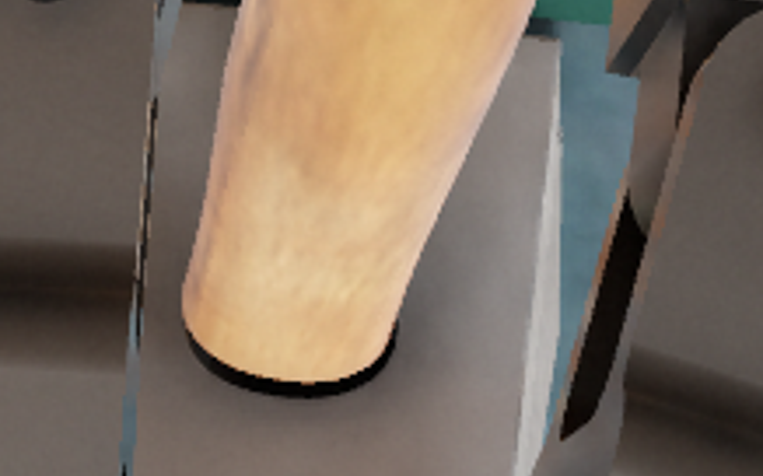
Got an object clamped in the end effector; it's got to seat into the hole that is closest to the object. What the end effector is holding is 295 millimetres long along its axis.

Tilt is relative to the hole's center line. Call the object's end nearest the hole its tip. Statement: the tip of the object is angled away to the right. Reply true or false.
false
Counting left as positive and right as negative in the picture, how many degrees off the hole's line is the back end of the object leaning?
-8.3°
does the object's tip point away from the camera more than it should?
yes
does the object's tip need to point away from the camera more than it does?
no
